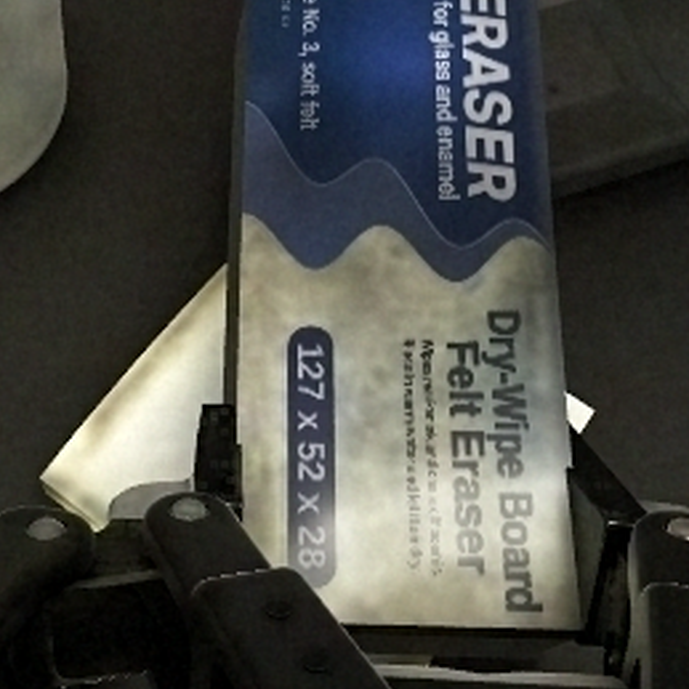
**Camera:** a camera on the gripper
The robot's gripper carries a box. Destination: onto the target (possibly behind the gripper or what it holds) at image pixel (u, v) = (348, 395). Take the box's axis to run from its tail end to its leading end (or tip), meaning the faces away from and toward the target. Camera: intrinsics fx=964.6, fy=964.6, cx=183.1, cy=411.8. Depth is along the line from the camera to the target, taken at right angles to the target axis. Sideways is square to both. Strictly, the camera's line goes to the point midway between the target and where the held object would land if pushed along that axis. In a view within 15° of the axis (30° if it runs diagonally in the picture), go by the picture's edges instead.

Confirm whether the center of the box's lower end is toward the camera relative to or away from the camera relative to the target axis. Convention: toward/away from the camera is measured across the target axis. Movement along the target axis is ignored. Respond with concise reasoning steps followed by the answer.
Leading end at (365, 314), target at (348, 395)
Gap along the axis ≈ 8.2 mm
Pushed straight on, it lands at (358, 333)
Its miss has a component of 61.3 px away from the camera
Scale that way ≈ 4.48 px/mm
Offset = 61.3 / 4.48 = 13.7 mm
So: Away

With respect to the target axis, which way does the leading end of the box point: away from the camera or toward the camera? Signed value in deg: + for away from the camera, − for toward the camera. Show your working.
If it were straight, the box would be seen about 31° from end-on
It's seen about 24° from end-on
Its tail end leans 31 - 24 = 7° toward the camera, so its leading end points away from the camera
So: 7

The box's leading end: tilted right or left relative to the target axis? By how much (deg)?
Right, 2°
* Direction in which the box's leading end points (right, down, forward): [0.07, 0.30, 0.95]
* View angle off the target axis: 26°
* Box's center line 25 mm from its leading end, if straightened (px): (392, 243)
